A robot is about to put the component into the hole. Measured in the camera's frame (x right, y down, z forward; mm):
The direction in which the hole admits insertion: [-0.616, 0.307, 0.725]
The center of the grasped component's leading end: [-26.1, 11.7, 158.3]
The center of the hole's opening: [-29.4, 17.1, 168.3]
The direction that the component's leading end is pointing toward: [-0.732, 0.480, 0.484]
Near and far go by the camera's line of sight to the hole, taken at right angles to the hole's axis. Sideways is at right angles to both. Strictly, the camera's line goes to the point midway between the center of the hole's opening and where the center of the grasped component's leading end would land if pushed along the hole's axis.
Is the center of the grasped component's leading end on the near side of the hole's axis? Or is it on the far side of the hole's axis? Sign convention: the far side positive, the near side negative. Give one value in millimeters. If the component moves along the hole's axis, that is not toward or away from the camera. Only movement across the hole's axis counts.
-3
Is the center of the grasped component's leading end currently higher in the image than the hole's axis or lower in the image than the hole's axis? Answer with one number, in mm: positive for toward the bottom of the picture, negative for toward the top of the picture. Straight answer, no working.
-3
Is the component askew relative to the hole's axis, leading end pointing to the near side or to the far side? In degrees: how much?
near side, 17°
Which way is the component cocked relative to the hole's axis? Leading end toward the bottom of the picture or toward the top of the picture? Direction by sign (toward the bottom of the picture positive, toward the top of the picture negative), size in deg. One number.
6
